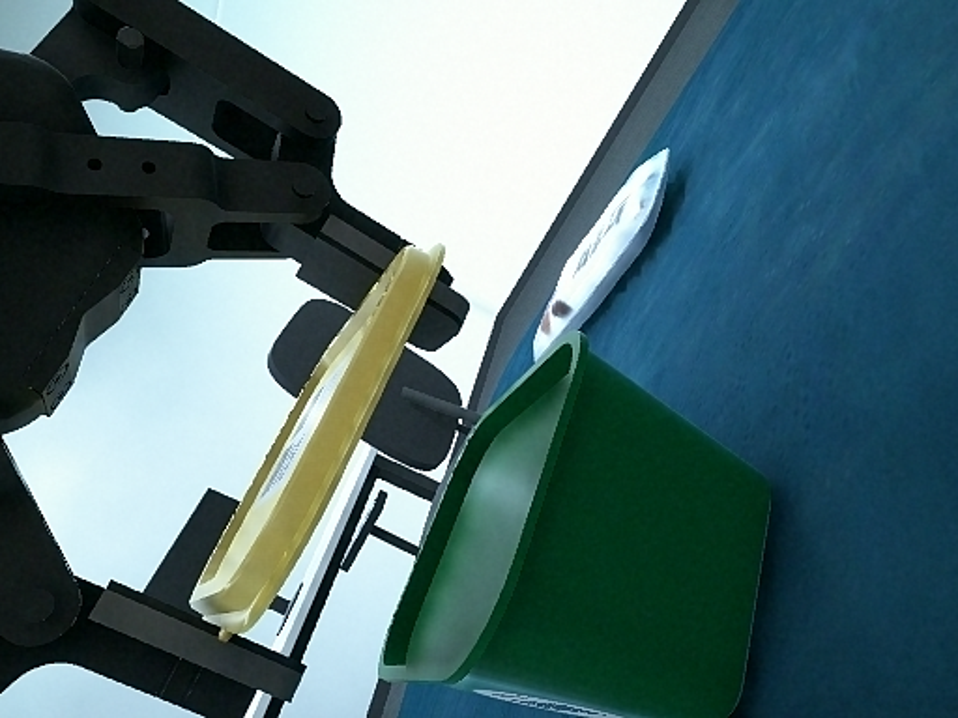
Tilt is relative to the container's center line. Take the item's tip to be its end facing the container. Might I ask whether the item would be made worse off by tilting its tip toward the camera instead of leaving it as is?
No

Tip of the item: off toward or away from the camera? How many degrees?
Away, 7.1°

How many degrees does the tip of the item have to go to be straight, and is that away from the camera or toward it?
7.1°, toward the camera

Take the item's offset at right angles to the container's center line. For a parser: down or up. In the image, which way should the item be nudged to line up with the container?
up

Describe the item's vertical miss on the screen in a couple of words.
Too far down

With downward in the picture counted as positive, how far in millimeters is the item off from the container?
+1 mm

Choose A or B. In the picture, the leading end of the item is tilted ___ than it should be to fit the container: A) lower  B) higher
A

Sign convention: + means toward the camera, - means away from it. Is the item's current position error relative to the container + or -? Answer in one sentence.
The error is +.

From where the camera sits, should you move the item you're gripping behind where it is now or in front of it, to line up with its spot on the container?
Behind

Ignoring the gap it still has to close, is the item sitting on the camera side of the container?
Yes
